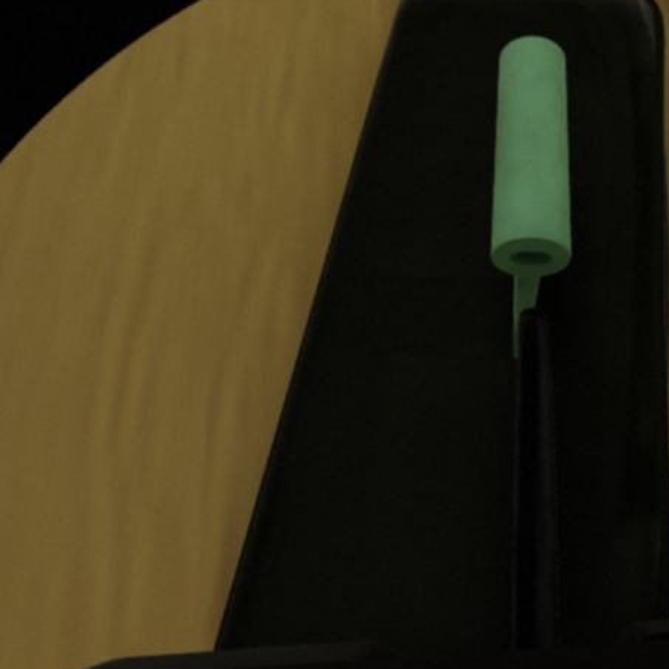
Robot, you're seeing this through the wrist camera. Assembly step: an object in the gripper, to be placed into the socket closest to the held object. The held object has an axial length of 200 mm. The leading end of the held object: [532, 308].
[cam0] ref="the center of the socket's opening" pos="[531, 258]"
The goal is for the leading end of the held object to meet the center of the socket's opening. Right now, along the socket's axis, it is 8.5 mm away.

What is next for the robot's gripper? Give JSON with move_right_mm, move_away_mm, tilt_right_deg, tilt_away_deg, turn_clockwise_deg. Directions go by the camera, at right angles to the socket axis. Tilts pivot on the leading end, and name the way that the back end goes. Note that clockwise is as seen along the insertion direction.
{"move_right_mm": -0.3, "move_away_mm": -1.6, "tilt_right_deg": 0, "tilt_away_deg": -15, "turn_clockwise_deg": 0}
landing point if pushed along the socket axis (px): [532, 263]
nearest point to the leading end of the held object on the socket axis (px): [530, 303]
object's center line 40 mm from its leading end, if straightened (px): [530, 583]
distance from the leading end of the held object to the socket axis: 1.6 mm
